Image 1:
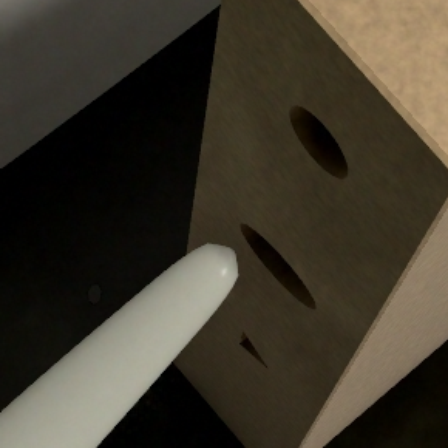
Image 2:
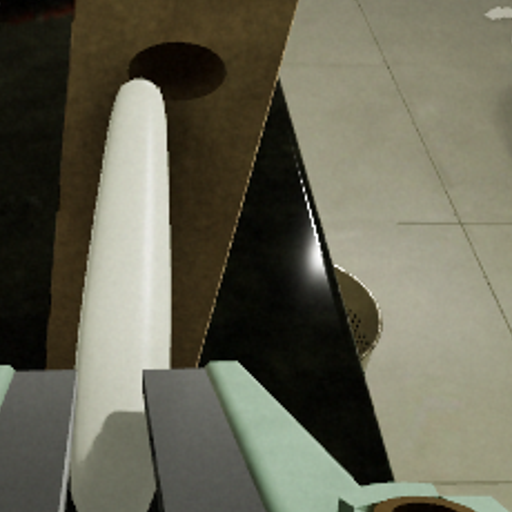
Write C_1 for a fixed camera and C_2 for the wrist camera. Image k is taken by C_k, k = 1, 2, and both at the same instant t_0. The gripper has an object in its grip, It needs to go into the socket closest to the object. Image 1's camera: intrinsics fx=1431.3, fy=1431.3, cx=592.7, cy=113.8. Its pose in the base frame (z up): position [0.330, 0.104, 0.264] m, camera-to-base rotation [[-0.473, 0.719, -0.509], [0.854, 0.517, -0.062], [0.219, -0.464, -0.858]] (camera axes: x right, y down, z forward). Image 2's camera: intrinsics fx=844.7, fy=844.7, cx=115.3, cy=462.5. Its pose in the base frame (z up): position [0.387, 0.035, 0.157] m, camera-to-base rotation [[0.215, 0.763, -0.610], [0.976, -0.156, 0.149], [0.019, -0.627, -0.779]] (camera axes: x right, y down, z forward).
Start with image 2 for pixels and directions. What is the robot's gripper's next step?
Swing the object's back end 28° towards the camera, pivoting on its leading end. Move the object 5 mm right. Then guide it straight in.
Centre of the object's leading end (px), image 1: (232, 250)
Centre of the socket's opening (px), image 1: (277, 266)
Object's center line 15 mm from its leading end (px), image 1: (143, 337)
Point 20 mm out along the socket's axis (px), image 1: (140, 371)
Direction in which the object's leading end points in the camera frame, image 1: [0.71, -0.70, 0.01]
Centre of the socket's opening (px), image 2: (176, 72)
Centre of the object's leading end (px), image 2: (140, 79)
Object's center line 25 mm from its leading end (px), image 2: (130, 243)
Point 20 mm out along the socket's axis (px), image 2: (175, 147)
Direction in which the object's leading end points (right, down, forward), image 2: [0.06, -0.98, 0.19]
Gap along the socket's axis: 3 mm
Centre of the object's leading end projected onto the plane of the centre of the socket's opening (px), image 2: (141, 70)
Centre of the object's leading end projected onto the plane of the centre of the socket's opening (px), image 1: (250, 236)

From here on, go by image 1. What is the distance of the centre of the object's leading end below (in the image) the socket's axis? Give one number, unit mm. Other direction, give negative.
-5

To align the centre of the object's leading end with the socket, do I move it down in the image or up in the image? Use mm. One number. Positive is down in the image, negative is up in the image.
5
